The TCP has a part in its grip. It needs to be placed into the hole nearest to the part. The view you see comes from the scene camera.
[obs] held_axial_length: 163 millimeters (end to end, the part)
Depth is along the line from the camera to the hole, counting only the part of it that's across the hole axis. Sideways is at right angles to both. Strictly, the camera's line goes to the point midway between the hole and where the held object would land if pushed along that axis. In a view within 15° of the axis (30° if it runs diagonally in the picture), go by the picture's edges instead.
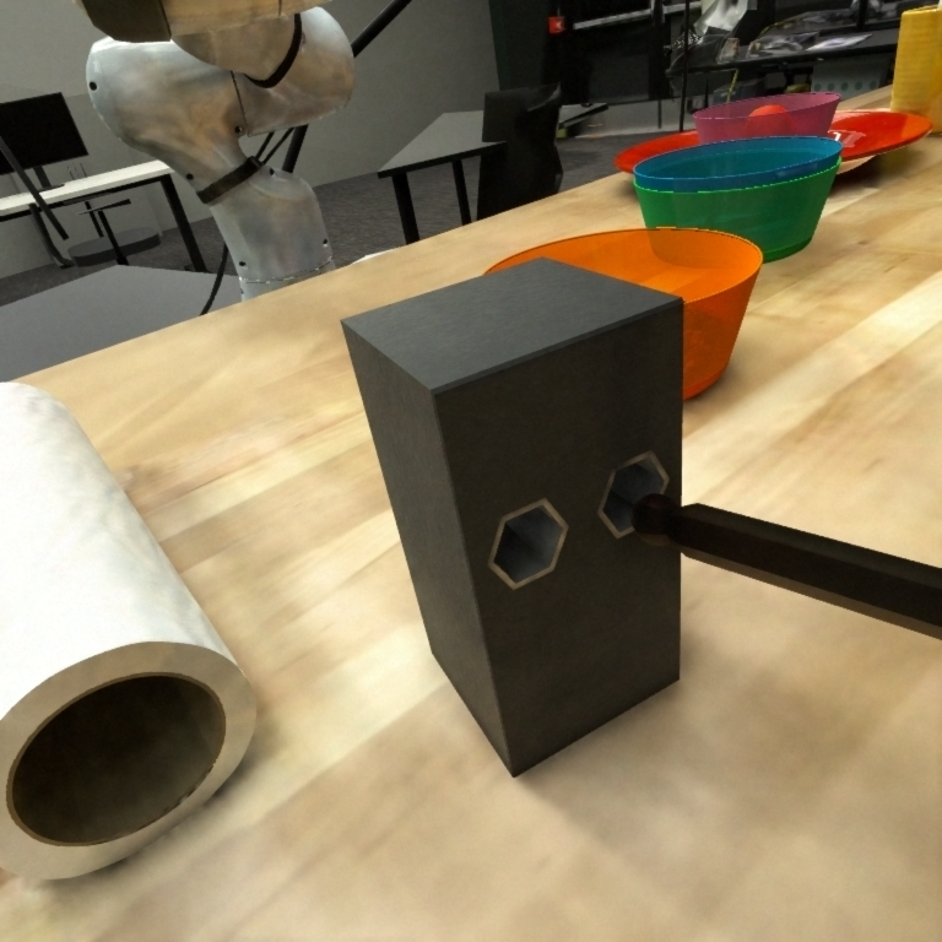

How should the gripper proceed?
Tilt the part's rear end 16.7° down in the image and 11.1° toward the camera, pivoting on its leading end. Shift the part 2.5 mm up in the image and 2.6 mm toward the camera. Then guide it straight in.
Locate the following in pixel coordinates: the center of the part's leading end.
(637, 514)
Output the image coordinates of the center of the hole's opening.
(634, 495)
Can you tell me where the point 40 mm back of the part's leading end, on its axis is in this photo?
(873, 586)
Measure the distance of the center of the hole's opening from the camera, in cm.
12.9 cm
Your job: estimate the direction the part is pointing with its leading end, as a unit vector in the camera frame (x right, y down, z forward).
[-0.72, -0.23, 0.66]
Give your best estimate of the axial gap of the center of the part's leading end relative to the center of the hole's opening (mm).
1.2 mm
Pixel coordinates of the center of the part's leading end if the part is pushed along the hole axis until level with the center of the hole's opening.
(633, 511)
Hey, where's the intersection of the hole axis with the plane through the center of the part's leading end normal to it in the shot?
(638, 498)
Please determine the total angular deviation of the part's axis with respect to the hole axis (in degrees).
20.0°
